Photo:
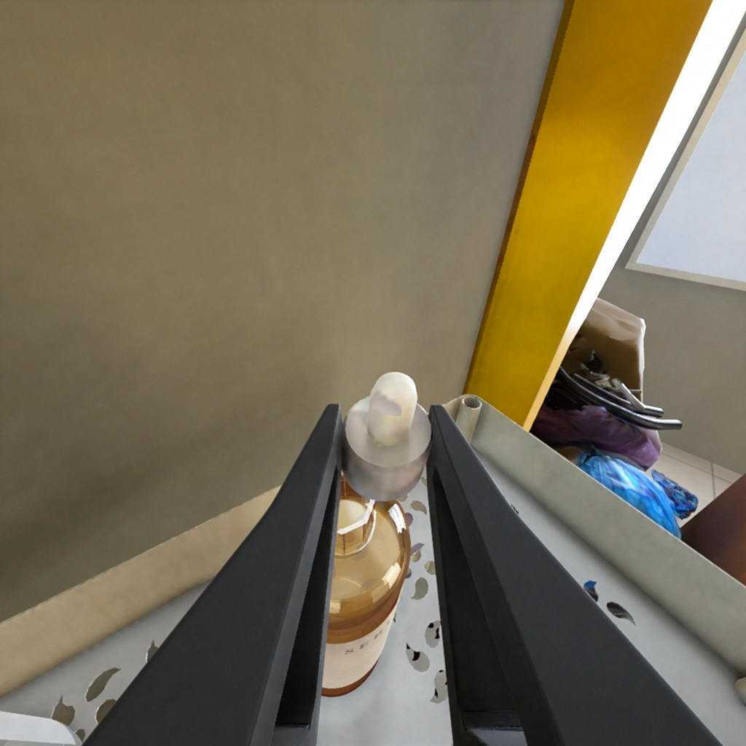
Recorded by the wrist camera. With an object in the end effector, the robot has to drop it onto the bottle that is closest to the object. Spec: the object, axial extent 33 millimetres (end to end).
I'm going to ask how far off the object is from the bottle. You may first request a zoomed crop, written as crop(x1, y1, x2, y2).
crop(170, 310, 490, 630)
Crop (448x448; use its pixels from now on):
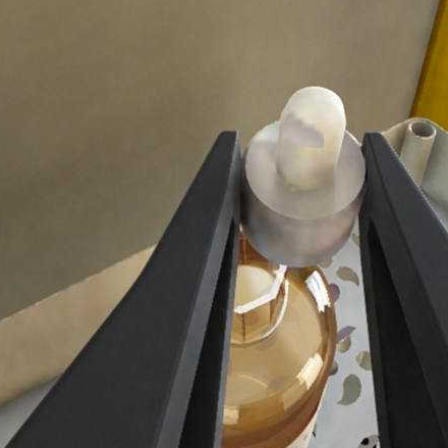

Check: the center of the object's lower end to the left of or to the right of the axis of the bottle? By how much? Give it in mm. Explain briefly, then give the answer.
Lower end at [297, 208], bottle at [242, 267]
Gap along the axis ≈ 15.3 mm
Pushed straight on, it lands at [294, 251]
Its miss has a component of 51.5 px to the right
Scale that way ≈ 4.4 px/mm
Offset = 51.5 / 4.4 = 11.7 mm
=> 11.7 mm right

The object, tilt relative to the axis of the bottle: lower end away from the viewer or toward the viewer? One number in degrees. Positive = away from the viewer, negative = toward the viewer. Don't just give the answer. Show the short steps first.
If it were straight, the object would be seen about 39° from end-on
It's seen about 27° from end-on
Its back end leans 39 - 27 = 12° toward the viewer, so its lower end points away from the viewer
=> 12

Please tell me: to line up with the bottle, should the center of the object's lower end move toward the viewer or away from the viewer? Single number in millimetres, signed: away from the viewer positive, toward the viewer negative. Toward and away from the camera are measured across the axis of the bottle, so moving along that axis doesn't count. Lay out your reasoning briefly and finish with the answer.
Lower end at [297, 208], bottle at [242, 267]
Gap along the axis ≈ 15.3 mm
Pushed straight on, it lands at [294, 251]
Its miss has a component of 16.4 px away from the viewer
Scale that way ≈ 4.0 px/mm
Offset = 16.4 / 4.0 = 4.1 mm
=> -4.1

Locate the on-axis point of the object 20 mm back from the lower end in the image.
[300, 155]

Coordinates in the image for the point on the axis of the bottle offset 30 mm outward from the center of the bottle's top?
[237, 174]

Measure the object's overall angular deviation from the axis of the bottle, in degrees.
12
